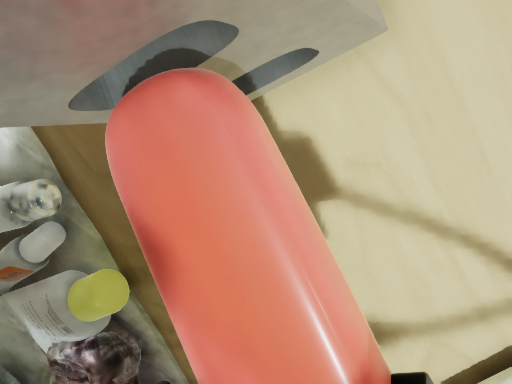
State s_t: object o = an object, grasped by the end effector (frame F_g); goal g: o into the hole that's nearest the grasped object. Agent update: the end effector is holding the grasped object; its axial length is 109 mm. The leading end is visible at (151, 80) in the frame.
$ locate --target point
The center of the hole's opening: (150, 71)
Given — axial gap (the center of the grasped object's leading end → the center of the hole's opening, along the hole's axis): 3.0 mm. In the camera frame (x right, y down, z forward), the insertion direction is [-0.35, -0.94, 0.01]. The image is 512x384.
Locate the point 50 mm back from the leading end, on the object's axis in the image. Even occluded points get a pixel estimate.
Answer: (255, 305)
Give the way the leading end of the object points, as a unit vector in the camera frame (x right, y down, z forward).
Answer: [-0.41, -0.91, -0.09]
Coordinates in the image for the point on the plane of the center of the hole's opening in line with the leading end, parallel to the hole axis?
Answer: (146, 66)
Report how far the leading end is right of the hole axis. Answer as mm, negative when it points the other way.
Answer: -0.4
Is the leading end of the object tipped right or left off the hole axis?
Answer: Left
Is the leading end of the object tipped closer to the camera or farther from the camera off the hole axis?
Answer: Closer
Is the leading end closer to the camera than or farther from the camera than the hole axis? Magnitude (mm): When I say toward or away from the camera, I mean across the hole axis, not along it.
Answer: Closer, 3.8 mm
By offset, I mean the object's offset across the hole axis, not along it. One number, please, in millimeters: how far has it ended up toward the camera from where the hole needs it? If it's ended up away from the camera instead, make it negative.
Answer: +3.8 mm
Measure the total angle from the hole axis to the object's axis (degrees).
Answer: 6.9 degrees
